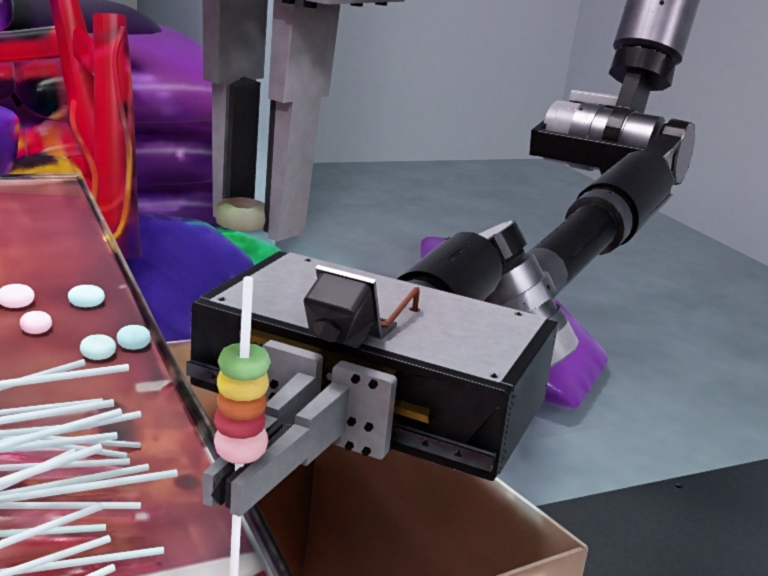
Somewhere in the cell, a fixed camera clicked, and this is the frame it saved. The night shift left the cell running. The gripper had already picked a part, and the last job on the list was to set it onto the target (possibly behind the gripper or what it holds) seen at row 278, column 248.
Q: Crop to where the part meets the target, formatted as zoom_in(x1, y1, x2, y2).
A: zoom_in(200, 200, 310, 310)
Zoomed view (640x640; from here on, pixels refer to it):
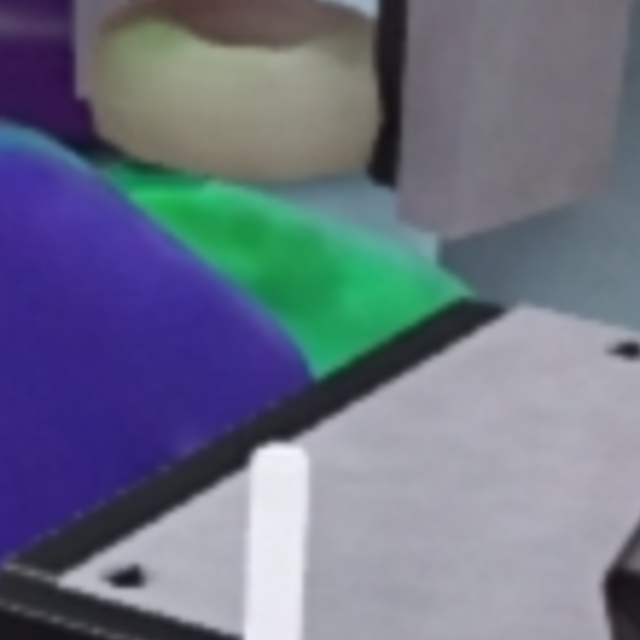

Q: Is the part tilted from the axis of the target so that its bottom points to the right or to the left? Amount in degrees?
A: left, 0.2°

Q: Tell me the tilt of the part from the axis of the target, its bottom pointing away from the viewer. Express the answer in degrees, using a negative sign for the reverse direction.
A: -0.4

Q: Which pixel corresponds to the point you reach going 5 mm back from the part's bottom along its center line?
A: (248, 62)

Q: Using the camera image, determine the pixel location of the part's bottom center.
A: (244, 146)

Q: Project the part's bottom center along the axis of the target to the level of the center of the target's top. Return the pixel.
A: (229, 428)

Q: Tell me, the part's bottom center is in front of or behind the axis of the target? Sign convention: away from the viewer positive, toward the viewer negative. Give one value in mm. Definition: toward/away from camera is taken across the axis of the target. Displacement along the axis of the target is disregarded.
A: +3

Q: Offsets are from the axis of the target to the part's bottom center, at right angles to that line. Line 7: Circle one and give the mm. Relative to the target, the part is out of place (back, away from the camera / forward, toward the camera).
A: Back, away from the camera, 3 mm

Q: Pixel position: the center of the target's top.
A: (282, 454)

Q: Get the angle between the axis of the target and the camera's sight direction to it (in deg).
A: 67.1°

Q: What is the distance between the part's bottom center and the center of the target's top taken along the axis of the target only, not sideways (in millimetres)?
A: 17 mm
